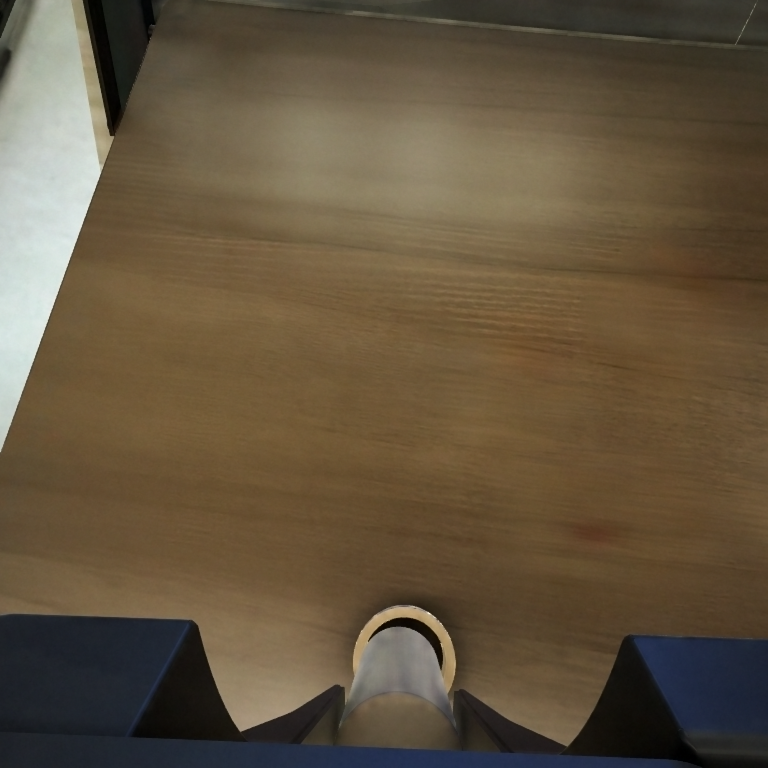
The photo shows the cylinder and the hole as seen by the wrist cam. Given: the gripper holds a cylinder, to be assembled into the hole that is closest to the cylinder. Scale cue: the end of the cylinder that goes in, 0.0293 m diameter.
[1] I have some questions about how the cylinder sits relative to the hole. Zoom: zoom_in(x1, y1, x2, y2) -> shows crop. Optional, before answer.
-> zoom_in(310, 578, 500, 768)
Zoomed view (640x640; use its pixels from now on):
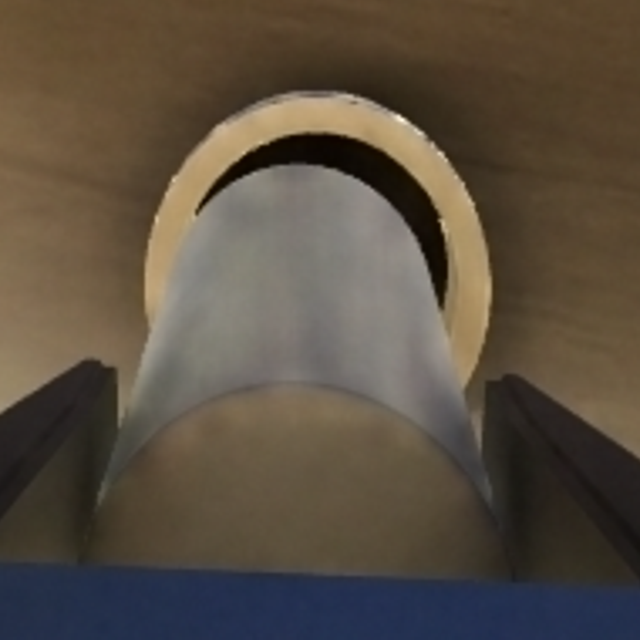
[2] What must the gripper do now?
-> Tilt the cylinder's tail end 4° up in the image, pivoting on its leading end. Move the cylinder 2 mm right. Then slide it straight in.
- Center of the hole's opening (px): [317, 282]
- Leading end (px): [299, 306]
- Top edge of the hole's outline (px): [315, 131]
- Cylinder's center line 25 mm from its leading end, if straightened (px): [299, 347]
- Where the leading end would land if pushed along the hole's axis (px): [299, 285]
